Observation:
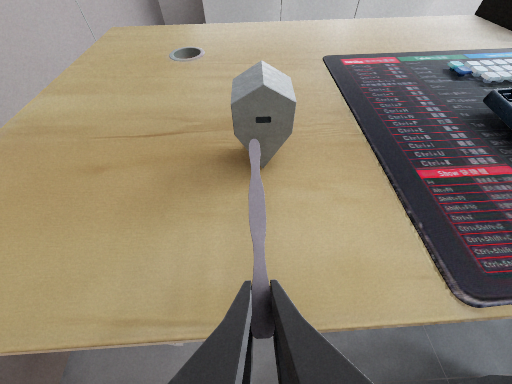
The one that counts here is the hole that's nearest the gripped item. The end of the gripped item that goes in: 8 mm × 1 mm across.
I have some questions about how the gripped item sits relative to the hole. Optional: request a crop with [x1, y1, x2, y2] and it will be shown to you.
[200, 80, 300, 180]
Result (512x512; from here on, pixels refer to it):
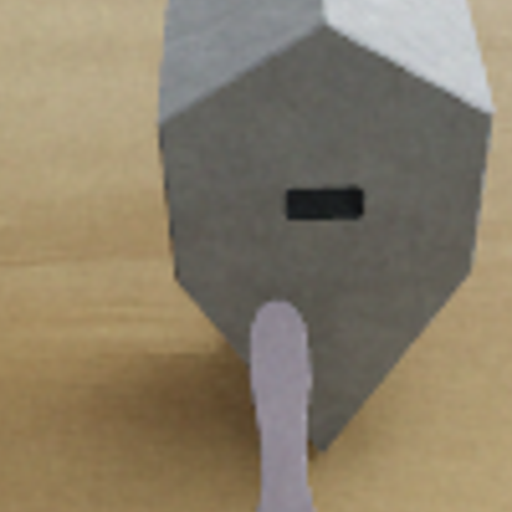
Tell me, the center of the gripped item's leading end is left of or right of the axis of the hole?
left
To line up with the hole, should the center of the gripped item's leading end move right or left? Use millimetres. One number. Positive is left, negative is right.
-8.0
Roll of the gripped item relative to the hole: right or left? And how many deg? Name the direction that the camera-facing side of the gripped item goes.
Hard to tell from this view: somewhere between 16.0° left and 12.0° right. I'd look again from closer, or from another side.
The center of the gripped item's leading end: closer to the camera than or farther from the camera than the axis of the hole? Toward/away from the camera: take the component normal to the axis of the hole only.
closer
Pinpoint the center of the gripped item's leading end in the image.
[276, 302]
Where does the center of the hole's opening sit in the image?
[324, 203]
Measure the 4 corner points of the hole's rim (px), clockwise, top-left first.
[283, 188], [366, 186], [364, 218], [284, 221]
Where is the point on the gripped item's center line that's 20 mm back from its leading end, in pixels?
[280, 402]
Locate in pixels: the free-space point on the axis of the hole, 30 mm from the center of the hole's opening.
[334, 328]
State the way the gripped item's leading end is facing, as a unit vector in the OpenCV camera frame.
[-0.04, -0.80, 0.60]
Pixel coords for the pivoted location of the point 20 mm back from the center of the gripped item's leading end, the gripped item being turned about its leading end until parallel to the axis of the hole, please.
[279, 401]
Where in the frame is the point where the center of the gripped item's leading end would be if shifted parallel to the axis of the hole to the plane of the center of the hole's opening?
[272, 182]
